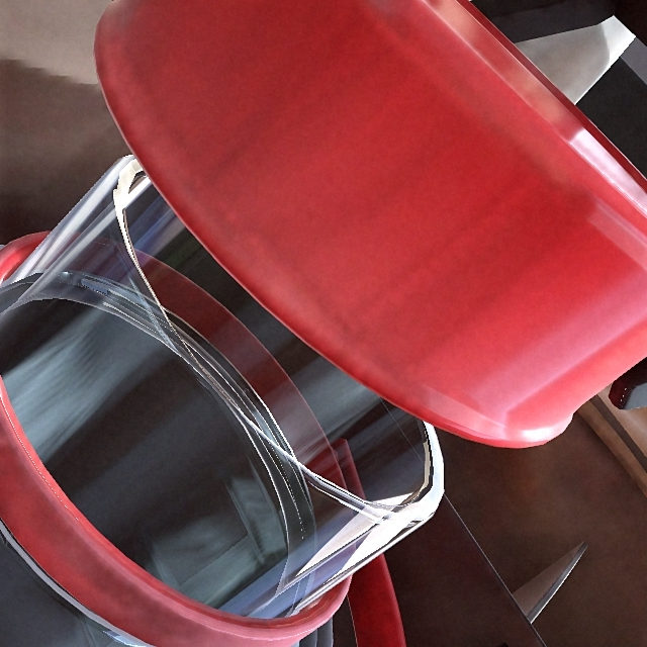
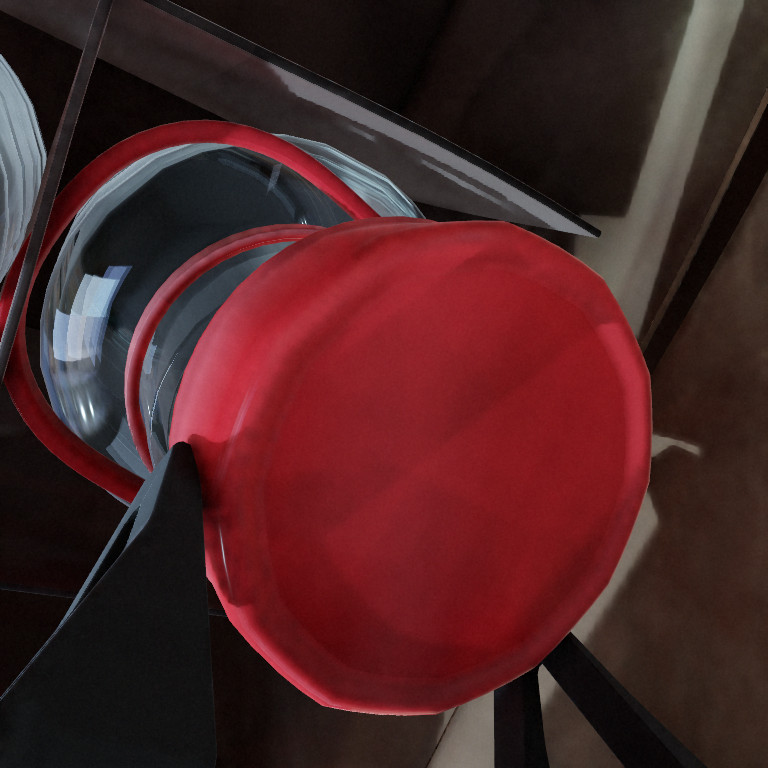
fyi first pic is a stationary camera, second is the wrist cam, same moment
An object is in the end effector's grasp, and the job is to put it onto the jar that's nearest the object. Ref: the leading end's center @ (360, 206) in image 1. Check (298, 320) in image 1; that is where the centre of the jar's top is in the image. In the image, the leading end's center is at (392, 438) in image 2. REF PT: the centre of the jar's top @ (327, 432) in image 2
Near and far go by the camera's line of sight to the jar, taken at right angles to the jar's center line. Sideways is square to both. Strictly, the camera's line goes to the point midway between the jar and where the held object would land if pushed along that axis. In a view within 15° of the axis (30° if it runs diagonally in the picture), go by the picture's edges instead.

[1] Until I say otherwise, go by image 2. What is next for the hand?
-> Tilt the object's tail end 9.0° to the left and 4.9° away from the viewer, pivoting on its leading end. Move the object 12.8 mm to the left and 3.1 mm away from the viewer. Then push it straight on.
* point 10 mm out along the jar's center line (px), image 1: (332, 291)
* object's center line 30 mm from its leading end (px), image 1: (473, 82)
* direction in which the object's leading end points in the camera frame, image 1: [-0.62, 0.63, 0.46]
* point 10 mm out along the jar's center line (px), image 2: (338, 447)
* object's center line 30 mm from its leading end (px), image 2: (456, 475)
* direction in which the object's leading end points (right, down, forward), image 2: [-0.44, -0.19, 0.88]
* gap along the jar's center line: 28.2 mm
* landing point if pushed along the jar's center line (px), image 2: (356, 398)
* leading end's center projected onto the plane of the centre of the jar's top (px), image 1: (258, 298)

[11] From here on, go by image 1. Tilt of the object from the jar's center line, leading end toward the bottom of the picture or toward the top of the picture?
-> down

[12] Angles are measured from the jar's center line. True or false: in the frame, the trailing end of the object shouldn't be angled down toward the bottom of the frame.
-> False

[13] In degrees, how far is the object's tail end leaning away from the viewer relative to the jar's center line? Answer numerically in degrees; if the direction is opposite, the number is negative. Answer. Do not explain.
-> -9.0
